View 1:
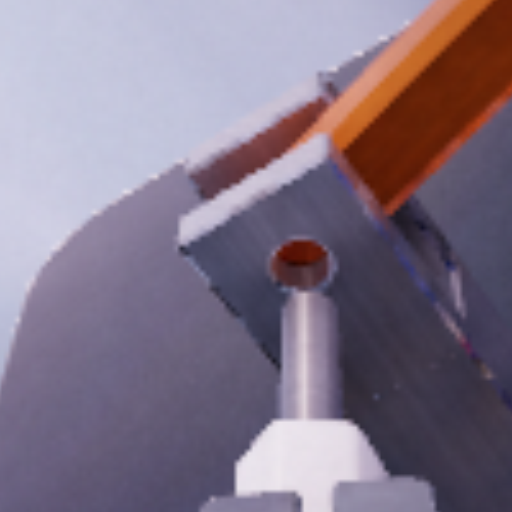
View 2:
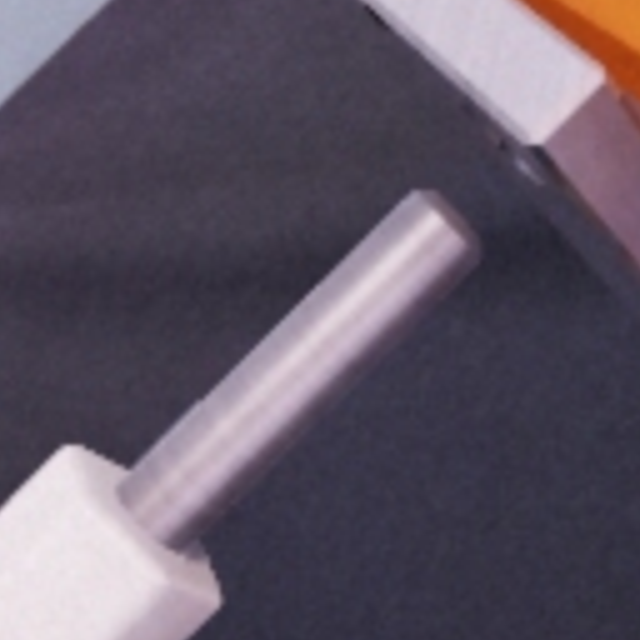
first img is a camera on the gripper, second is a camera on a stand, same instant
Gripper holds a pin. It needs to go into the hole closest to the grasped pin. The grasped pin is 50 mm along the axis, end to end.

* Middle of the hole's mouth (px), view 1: (301,266)
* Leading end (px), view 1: (310,310)
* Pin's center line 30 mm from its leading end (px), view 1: (311,483)
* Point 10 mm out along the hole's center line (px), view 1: (301,315)
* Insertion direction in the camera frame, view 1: [0.05, -0.56, 0.82]
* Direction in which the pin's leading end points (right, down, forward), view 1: [0.05, -0.56, 0.83]
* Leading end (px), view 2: (458,214)
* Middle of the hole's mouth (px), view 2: (503,142)
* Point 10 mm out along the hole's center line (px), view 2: (388,256)
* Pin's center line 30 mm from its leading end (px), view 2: (128,540)
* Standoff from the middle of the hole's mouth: 5 mm
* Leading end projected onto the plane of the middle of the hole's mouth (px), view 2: (515,157)
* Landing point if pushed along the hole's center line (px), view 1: (309,285)

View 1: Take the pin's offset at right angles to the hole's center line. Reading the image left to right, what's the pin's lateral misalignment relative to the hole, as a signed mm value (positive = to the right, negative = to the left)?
+1 mm

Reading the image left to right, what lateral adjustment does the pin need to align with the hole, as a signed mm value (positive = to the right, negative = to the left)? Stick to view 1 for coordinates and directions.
-1 mm

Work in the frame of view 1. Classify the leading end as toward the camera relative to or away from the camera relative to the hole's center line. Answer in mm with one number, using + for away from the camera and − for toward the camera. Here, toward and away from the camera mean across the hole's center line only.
3

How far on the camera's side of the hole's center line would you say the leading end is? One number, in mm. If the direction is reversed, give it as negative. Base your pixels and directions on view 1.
-3
